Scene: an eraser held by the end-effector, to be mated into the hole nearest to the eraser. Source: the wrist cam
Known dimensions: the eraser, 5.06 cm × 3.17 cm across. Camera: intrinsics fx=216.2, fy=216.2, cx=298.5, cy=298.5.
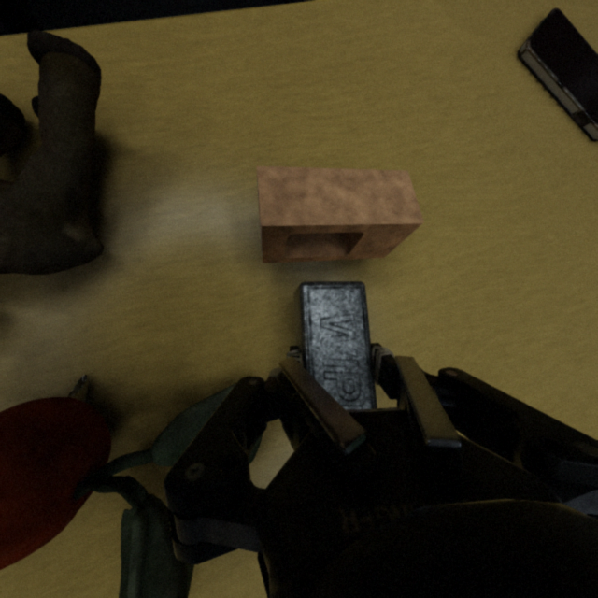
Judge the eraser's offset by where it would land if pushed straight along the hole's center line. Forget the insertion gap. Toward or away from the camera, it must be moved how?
Toward the camera
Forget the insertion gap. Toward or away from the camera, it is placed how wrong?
Too far away from the camera
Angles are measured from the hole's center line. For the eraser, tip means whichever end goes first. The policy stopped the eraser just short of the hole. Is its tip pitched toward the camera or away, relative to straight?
Its tip is pitched toward the camera.
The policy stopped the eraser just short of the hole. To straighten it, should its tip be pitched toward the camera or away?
Its tip should be pitched away from the camera.
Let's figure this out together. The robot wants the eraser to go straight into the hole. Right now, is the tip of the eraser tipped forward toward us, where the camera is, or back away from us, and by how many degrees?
Forward toward us, 6 degrees.
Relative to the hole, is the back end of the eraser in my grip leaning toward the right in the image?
No
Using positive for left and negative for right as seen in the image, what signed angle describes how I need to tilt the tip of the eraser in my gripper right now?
5°
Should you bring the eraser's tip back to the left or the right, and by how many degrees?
The left, 5°
